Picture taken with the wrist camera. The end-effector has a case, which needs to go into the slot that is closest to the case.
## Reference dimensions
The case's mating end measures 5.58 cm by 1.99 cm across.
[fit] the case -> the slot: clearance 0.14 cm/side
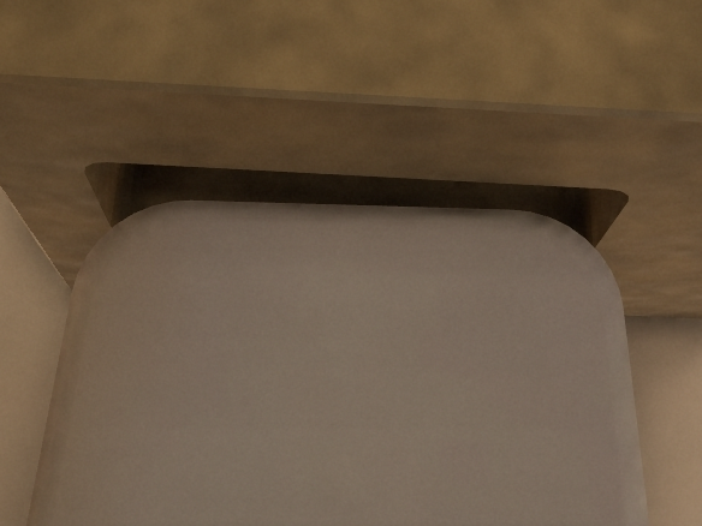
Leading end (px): (352, 238)
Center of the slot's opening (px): (356, 213)
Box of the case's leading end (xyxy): [137, 190, 566, 279]
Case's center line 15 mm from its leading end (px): (347, 368)
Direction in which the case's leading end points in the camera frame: [0.02, -0.82, 0.58]
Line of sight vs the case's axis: 64 degrees
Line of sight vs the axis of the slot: 69 degrees
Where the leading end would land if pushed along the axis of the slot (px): (353, 211)
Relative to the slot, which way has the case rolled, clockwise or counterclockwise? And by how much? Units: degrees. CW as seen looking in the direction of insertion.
2 degrees counterclockwise
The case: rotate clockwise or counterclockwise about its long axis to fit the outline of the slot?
Clockwise
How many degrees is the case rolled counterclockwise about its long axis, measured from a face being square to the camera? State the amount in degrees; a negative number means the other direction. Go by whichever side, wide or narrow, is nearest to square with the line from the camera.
0
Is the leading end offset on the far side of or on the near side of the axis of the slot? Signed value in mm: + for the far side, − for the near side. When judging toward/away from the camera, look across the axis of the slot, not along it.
-0.6
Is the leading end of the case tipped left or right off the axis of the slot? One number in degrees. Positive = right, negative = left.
-1
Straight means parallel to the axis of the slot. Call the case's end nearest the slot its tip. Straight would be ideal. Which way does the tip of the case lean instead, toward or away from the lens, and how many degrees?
Away from the lens, 7°
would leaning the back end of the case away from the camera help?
yes
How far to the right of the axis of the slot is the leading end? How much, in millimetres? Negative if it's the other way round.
-0.3
